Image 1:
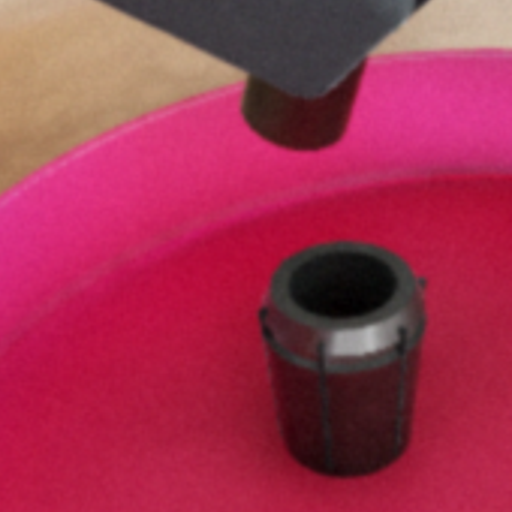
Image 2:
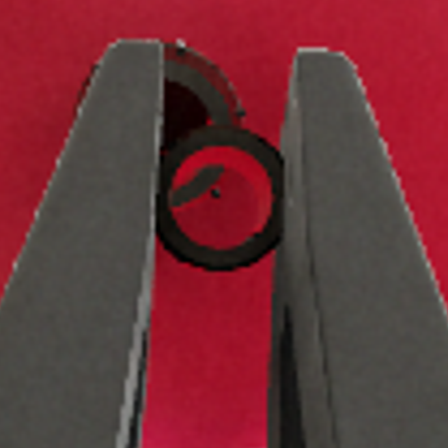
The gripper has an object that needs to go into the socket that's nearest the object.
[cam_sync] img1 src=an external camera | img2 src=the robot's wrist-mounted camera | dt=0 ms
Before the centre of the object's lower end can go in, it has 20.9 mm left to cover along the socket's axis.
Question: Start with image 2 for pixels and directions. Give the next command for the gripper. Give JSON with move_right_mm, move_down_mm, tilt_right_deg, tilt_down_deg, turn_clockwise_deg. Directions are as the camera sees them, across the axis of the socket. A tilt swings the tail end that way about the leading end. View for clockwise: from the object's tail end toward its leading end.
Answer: {"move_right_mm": -5.1, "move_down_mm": -1.5, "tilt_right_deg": -1, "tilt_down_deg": 17, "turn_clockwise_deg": 0}
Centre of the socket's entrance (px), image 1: [342, 284]
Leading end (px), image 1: [293, 116]
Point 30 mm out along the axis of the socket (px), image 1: [333, 1]
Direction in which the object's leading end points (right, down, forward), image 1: [-0.23, 0.80, 0.55]
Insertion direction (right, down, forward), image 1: [0.02, 0.90, 0.44]
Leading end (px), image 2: [214, 208]
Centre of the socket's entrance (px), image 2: [155, 135]
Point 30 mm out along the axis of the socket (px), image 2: [139, 219]
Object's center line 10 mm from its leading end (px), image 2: [218, 201]
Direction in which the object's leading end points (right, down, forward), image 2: [-0.02, 0.28, 0.96]
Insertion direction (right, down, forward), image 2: [0.01, -0.01, 1.00]
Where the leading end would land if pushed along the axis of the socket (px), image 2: [213, 151]
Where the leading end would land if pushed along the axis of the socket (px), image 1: [302, 311]
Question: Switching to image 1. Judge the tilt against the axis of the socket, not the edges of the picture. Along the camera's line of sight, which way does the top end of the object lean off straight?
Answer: Toward the camera
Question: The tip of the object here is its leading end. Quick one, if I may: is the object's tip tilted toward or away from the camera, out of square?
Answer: Away
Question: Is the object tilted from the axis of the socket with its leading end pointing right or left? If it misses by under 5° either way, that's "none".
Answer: Left
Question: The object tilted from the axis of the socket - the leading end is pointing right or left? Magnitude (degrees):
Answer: 14° left
